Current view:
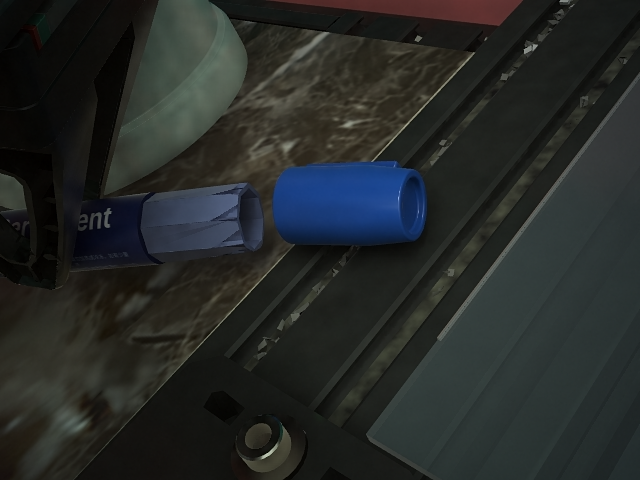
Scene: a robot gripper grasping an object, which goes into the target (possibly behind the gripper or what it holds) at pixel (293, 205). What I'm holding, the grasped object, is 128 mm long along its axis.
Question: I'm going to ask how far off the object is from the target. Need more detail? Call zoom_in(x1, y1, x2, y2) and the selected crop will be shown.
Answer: zoom_in(0, 110, 360, 470)
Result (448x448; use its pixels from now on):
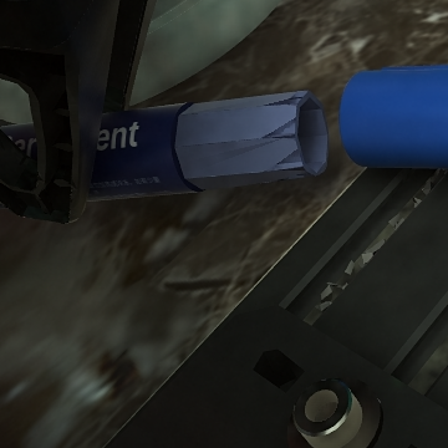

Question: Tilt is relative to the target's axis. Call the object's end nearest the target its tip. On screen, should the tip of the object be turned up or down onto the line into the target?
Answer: down

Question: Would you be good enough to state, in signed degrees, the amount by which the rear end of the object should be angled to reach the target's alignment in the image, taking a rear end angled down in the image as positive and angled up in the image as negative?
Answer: -6°

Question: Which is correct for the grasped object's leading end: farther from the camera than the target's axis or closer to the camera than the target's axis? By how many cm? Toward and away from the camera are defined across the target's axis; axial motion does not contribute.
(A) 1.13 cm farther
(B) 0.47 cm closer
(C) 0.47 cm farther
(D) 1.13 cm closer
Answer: D

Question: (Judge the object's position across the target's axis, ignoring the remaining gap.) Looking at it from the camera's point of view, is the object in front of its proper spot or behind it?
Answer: front

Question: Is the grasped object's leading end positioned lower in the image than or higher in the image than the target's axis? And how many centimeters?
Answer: lower, 0.33 cm

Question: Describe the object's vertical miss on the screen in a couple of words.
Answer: Too far down

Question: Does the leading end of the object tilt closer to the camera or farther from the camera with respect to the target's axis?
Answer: farther

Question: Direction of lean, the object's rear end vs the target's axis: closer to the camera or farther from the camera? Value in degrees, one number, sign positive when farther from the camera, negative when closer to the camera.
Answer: -12
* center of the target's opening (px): (364,119)
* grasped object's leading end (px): (313,134)
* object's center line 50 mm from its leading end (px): (110,155)
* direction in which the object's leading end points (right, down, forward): [0.95, -0.09, -0.31]
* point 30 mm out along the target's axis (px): (255,119)
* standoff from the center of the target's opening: 0.55 cm
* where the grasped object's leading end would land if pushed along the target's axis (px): (335,134)
